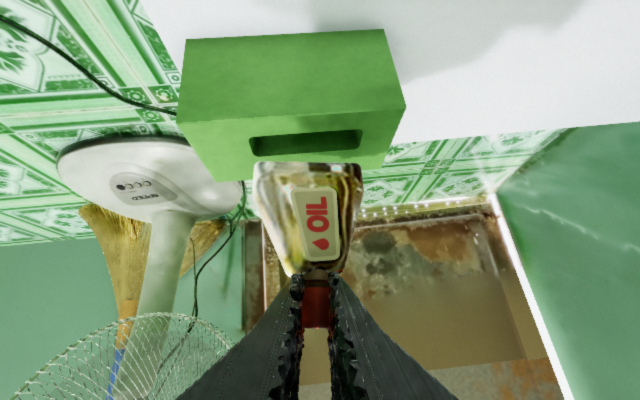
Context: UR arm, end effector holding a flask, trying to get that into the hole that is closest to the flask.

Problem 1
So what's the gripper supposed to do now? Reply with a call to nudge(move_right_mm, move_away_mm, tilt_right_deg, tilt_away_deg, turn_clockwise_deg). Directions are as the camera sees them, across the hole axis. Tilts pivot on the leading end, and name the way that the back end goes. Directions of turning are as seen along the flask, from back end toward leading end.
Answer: nudge(0.5, -0.5, 1, 1, -9)
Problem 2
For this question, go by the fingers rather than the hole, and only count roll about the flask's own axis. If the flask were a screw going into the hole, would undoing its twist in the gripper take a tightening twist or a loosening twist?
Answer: It would take a loosening twist of 8.9 degrees.
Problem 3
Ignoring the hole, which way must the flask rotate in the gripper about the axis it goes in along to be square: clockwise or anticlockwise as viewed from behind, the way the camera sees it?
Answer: anticlockwise
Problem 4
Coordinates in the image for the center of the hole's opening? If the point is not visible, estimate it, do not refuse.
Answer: [306, 143]
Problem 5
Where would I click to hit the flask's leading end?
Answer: [307, 167]
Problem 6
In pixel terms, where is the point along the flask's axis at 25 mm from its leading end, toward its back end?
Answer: [312, 224]
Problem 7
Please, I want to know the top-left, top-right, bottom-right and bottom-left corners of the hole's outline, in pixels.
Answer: [247, 137], [364, 128], [358, 148], [254, 157]
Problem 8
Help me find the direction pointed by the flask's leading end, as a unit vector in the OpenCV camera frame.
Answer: [-0.09, -0.91, 0.41]
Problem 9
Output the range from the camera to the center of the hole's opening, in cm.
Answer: 12.3 cm
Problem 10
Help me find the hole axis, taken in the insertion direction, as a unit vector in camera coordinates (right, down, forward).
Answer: [-0.11, -0.91, 0.40]
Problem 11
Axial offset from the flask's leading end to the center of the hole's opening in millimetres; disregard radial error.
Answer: 11.2 mm
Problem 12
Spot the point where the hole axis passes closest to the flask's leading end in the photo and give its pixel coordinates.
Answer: [309, 166]
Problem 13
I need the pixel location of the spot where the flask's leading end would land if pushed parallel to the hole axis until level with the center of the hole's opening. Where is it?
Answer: [305, 144]
